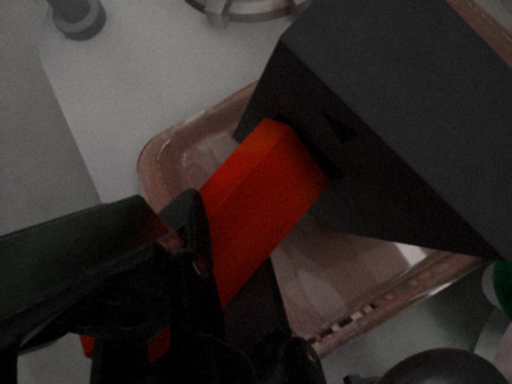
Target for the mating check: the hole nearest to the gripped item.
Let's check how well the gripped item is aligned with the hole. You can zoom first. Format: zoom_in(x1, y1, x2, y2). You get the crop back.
zoom_in(150, 90, 350, 290)
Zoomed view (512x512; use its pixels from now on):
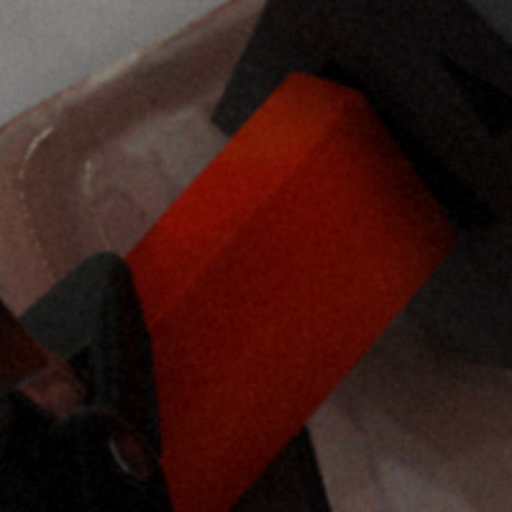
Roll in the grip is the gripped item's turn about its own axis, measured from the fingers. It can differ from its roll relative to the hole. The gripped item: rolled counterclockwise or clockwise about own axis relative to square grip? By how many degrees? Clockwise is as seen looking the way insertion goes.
Clockwise, 11 degrees
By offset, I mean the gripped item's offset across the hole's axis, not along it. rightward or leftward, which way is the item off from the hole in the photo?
leftward
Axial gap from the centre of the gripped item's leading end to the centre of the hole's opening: 2.3 mm
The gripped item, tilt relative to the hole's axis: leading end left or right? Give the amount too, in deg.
Left, 1 degree
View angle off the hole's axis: 73 degrees
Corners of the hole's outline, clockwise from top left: [330, 55], [506, 223], [465, 231], [307, 82]
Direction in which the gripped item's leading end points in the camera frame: [0.65, -0.74, 0.13]
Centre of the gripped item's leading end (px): [381, 154]
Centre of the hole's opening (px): [402, 149]
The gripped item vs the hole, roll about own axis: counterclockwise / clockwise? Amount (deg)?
Clockwise, 33 degrees
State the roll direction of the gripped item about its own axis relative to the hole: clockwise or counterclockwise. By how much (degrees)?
Clockwise, 33 degrees
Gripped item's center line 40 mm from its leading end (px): [176, 387]
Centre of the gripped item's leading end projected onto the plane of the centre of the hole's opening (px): [393, 141]
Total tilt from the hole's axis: 1 degree
